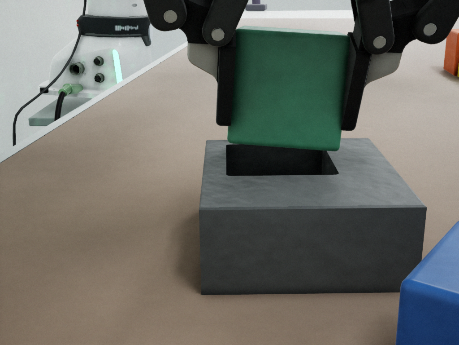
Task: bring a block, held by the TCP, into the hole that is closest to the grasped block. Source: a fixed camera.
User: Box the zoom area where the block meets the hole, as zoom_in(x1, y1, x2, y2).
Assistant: zoom_in(170, 0, 420, 250)
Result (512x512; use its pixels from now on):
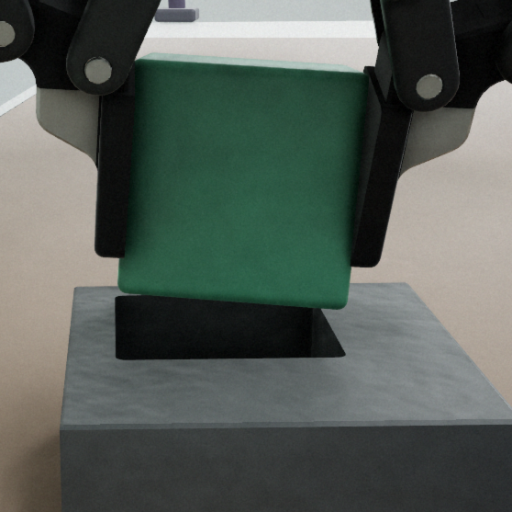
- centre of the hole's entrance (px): (221, 324)
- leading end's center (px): (231, 280)
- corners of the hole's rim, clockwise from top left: (114, 295), (312, 293), (347, 357), (115, 360)
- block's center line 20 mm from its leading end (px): (238, 194)
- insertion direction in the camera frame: [0.01, 0.95, 0.32]
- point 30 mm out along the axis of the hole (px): (223, 198)
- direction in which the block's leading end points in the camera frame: [-0.06, 0.96, 0.26]

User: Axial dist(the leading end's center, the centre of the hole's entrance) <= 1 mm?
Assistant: no
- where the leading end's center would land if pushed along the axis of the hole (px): (230, 323)

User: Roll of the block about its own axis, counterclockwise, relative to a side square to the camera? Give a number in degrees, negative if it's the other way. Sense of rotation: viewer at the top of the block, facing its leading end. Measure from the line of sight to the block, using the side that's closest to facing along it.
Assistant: 1

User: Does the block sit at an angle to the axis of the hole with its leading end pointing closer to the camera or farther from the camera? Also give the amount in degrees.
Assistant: 4° closer

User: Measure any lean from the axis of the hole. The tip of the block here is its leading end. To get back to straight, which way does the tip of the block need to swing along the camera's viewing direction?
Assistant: Away from the camera

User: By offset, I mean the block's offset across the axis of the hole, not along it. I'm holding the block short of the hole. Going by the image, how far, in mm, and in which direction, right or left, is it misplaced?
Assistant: 2 mm, right

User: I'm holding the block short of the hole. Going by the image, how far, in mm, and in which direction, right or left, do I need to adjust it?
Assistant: 2 mm, left

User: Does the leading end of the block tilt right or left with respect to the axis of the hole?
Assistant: left

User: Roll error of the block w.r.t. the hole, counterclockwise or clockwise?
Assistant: clockwise

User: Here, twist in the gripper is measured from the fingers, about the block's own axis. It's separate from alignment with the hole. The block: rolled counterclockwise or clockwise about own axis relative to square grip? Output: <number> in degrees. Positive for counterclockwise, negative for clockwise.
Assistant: -6
